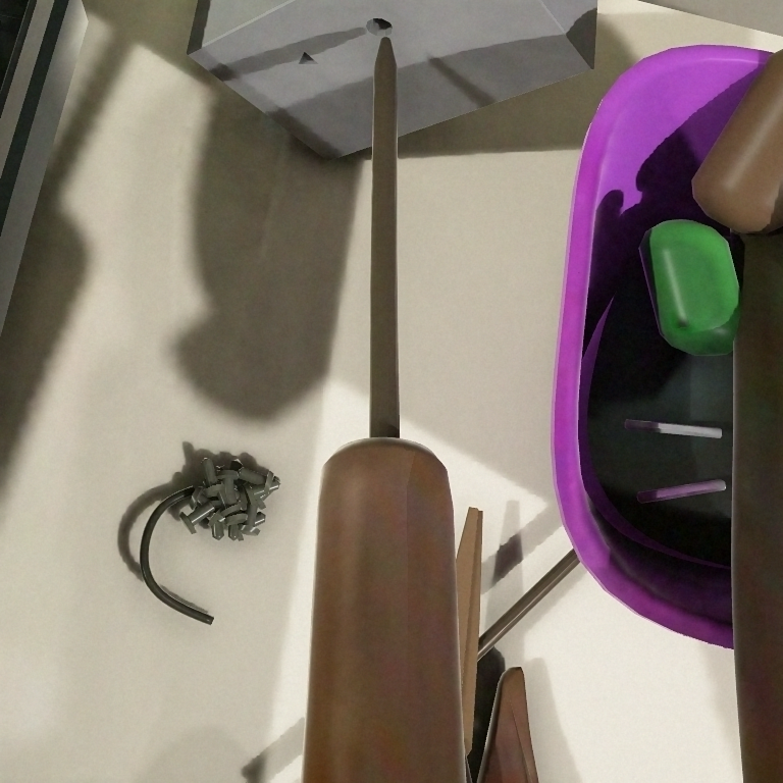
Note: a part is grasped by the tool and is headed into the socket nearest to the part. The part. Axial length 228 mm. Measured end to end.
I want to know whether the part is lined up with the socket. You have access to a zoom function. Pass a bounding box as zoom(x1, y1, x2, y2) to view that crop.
zoom(300, 0, 500, 200)
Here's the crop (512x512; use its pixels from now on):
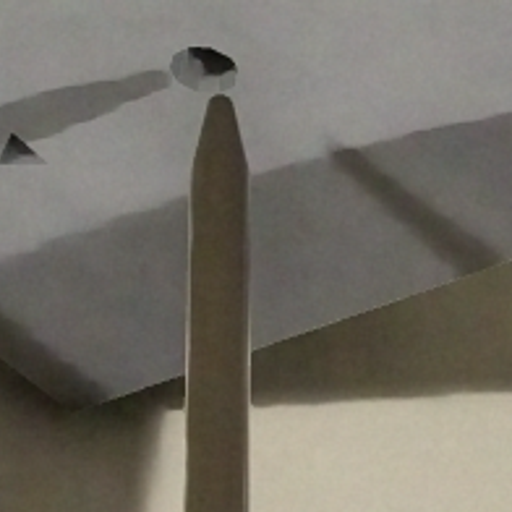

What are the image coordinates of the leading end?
[220, 104]

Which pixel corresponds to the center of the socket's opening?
[204, 70]

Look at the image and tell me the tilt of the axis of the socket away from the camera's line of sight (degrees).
50.5°

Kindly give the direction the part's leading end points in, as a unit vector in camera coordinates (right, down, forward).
[0.00, -0.88, 0.48]

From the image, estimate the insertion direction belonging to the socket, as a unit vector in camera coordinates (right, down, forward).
[0.11, -0.95, 0.30]

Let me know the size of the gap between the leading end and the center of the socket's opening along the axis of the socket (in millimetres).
6 mm

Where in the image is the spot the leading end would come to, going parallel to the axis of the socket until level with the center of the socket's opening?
[227, 50]

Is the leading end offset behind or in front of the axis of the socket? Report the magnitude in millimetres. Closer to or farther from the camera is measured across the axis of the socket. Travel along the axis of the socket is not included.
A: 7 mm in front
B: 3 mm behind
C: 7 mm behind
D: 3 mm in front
D

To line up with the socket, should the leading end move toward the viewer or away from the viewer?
away

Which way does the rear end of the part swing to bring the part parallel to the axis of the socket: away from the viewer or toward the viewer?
away
